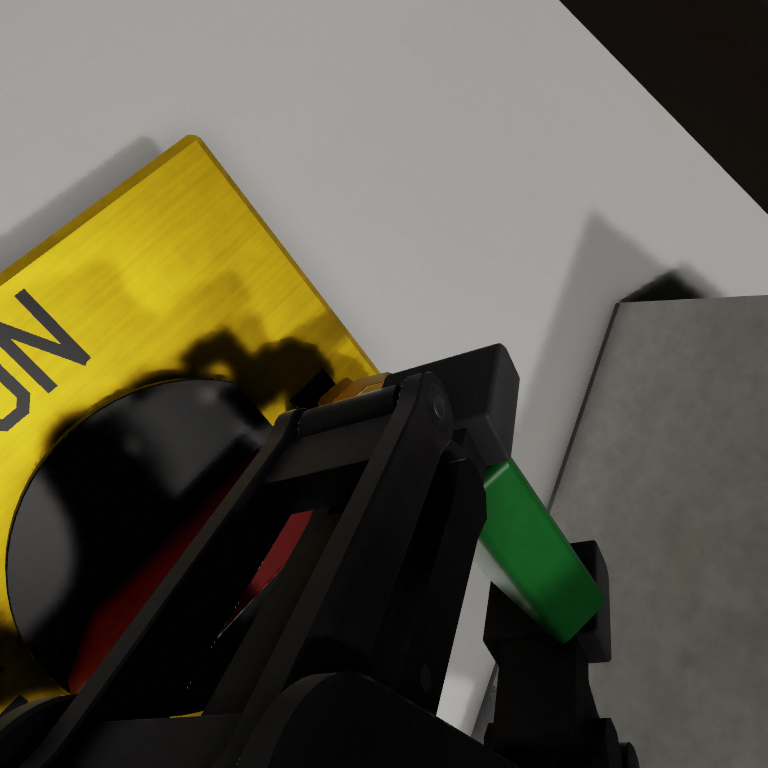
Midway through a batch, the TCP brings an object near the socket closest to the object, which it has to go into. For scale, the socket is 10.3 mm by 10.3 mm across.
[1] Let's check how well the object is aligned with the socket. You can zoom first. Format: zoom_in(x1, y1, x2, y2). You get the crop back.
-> zoom_in(270, 350, 390, 470)
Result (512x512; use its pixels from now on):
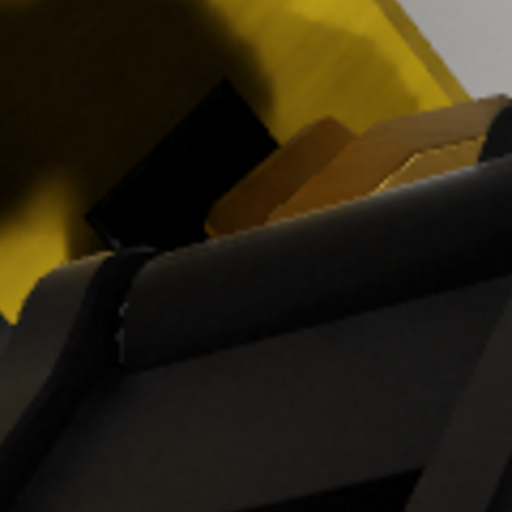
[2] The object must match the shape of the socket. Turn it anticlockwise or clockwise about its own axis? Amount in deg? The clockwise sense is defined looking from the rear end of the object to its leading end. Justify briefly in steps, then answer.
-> Across its leading end, its midline runs from (237,261) to (348,163)
Matched to the socket, that would run from (236,260) to (348,164)
So it's rolled about 1° anticlockwise
Answer: Clockwise, 1 deg
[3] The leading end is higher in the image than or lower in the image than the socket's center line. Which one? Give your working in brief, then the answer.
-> Leading end at (293,212), socket at (216,221)
Gap along the axis ≈ 11.8 mm
Pushed straight in, it lands at (202,196)
Its miss has a component of 22.1 px toward the top of the picture
Scale that way ≈ 17.35 px/mm
Offset = 22.1 / 17.35 = 1.3 mm
Answer: Higher
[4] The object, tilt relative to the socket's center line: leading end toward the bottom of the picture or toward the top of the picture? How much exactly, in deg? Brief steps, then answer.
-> Leading end at (293,212)
10 mm back along its center line: (363,267)
If it were straight, that would be at (379,227)
The difference has a component of 42.8 px toward the bottom of the picture
At about 19.56 px/mm, that's 42.8 / 19.56 = 2.2 mm
Its rear end leans asin(2.2 / 10) = 13° that way, so its leading end points toward the top of the picture
Answer: Up, 13 deg
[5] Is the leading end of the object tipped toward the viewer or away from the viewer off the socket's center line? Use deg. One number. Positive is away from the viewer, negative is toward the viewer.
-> 2
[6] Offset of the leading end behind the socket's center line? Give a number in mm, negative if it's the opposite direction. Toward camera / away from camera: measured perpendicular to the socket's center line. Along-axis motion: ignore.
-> -1.2
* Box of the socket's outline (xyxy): [95, 90, 332, 350]
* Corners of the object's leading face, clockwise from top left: (194,209), (307,111), (388,214), (279,311)
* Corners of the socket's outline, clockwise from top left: (95,217), (224,90), (332,224), (208,350)
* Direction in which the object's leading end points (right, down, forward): [-0.42, -0.27, 0.87]
